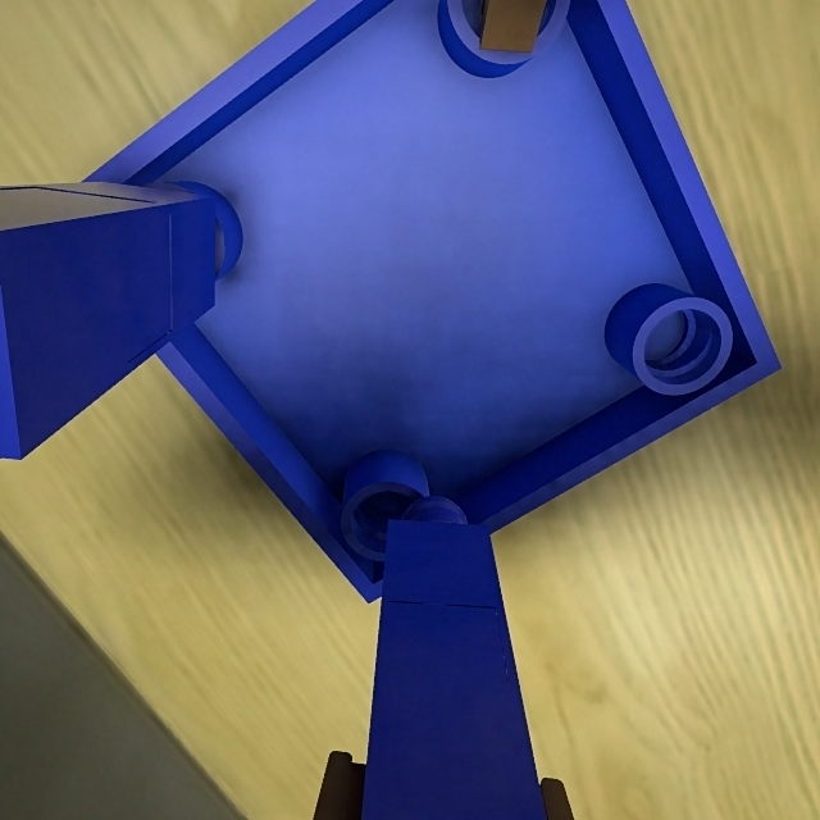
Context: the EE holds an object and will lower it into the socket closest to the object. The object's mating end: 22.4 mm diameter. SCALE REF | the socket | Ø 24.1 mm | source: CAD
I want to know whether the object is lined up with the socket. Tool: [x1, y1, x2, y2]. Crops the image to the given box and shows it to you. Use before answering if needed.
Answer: [310, 380, 620, 690]
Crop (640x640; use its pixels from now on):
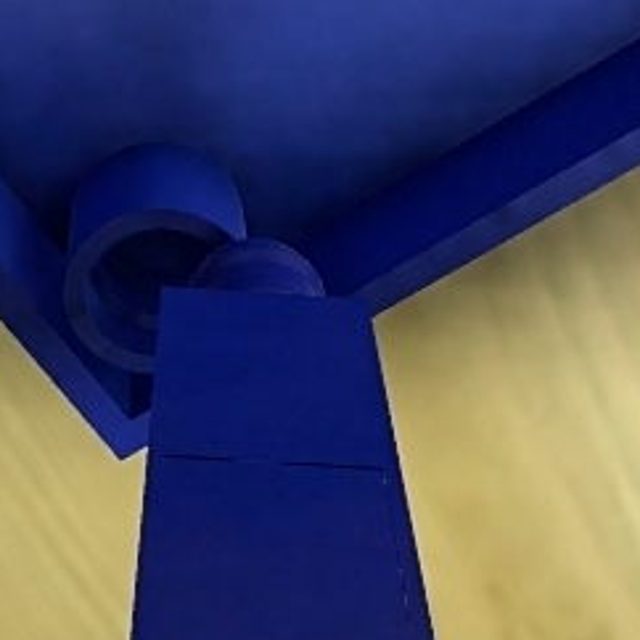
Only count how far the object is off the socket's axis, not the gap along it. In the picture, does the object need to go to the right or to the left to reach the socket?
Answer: It needs to go to the left.
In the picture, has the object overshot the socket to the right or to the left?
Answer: It has overshot to the right.
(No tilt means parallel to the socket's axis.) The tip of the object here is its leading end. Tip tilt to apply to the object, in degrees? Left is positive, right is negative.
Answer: +3.9°
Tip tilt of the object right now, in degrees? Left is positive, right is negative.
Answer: -3.9°
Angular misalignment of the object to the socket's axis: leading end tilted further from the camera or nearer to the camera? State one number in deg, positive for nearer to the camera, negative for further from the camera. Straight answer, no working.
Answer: -0.7
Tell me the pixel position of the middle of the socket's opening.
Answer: (159, 293)
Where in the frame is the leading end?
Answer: (254, 289)
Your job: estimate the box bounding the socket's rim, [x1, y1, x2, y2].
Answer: [85, 228, 233, 356]
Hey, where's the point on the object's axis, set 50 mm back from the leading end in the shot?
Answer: (262, 497)
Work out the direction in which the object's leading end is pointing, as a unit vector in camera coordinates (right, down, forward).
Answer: [0.01, -0.36, 0.93]
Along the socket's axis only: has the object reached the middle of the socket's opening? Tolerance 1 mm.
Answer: Yes
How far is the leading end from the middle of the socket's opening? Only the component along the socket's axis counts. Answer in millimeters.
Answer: 1 mm
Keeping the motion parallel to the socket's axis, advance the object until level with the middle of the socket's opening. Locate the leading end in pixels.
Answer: (253, 287)
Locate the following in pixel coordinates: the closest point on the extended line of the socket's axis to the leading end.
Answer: (159, 296)
